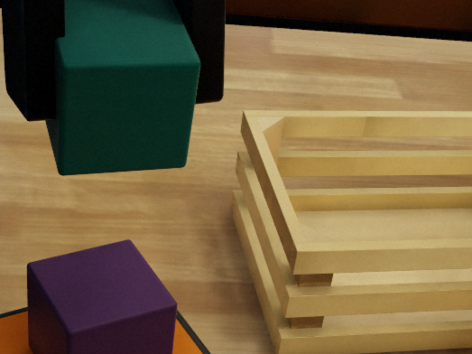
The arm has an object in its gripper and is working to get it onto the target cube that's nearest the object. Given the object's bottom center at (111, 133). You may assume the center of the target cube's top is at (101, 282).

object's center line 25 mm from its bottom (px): (119, 26)
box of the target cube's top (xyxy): [24, 236, 179, 333]
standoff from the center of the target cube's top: 33.5 mm
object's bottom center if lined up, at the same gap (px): (106, 150)
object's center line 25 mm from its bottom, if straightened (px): (115, 18)
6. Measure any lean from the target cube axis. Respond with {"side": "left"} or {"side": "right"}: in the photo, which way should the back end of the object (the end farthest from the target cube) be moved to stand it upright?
{"side": "left"}
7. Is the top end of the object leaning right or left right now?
Right
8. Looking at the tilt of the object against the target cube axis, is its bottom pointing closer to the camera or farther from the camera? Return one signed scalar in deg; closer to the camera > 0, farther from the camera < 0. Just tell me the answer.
-6
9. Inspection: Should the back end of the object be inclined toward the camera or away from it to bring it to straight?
The back end should be inclined 6° away from the camera.
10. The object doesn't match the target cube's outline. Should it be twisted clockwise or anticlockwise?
anticlockwise
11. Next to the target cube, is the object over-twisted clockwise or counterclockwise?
clockwise
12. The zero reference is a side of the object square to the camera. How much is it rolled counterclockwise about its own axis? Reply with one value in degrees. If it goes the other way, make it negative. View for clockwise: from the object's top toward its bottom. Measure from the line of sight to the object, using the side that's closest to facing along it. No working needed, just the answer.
14
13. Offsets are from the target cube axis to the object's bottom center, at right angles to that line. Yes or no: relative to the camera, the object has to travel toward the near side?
Yes
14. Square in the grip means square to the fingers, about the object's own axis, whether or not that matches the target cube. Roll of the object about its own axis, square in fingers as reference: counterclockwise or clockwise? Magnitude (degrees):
clockwise, 5°
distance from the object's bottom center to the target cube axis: 6.4 mm
